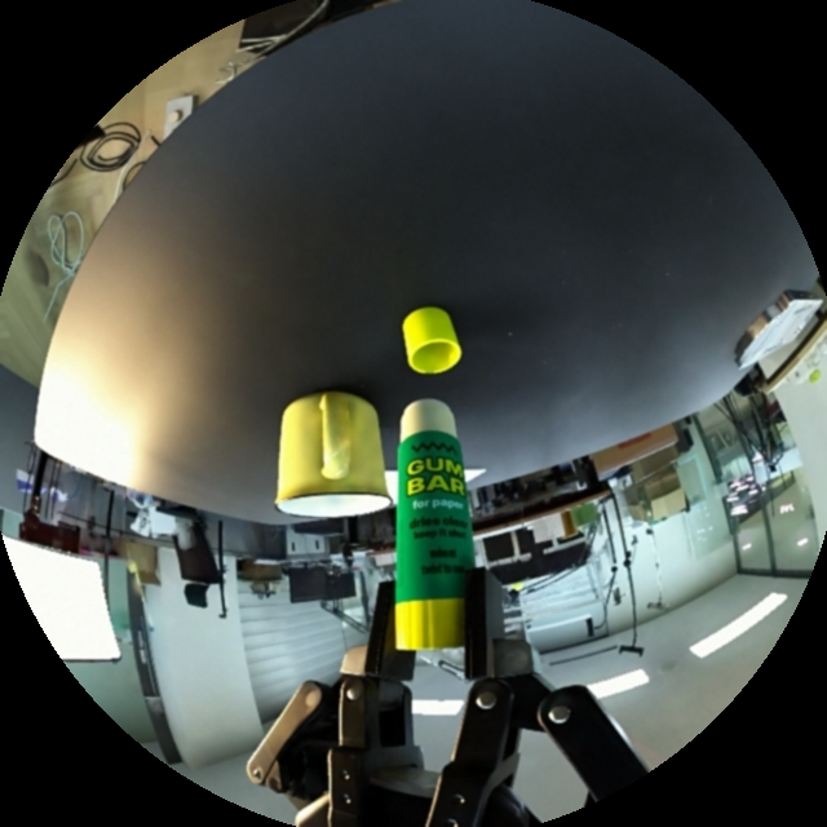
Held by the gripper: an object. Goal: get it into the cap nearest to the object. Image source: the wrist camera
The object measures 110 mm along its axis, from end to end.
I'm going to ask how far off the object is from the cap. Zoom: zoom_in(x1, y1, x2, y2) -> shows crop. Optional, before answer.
zoom_in(290, 240, 650, 600)
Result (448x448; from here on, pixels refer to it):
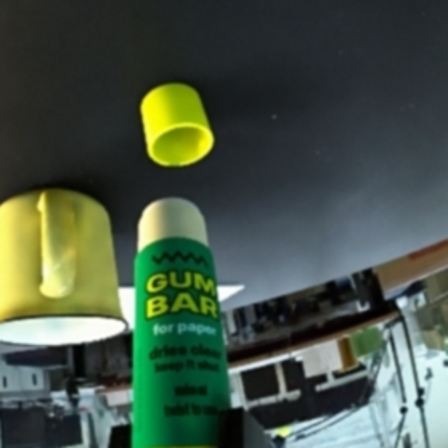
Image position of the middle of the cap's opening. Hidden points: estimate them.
[181, 146]
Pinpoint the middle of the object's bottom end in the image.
[171, 218]
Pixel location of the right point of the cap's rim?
[209, 140]
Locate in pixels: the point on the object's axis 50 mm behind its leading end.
[178, 324]
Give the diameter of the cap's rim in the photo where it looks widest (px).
58 px
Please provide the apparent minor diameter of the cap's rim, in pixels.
36 px
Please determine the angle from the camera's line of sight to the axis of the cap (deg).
52°
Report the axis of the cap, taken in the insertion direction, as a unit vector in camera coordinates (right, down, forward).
[-0.14, -0.87, 0.47]
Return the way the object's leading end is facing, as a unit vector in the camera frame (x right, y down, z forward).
[-0.01, -0.71, 0.70]
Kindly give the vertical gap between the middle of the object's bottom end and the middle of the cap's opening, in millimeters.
35.2 mm
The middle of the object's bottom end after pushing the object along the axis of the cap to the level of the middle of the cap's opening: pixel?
[158, 152]
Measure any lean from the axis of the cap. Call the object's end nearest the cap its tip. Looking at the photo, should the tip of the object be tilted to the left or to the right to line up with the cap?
To the left.
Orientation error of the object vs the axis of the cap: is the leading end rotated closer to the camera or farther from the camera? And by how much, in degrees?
farther, 17°
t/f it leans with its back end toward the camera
true
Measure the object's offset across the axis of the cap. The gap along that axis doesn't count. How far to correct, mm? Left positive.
-10.9 mm
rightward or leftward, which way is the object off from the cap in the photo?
leftward
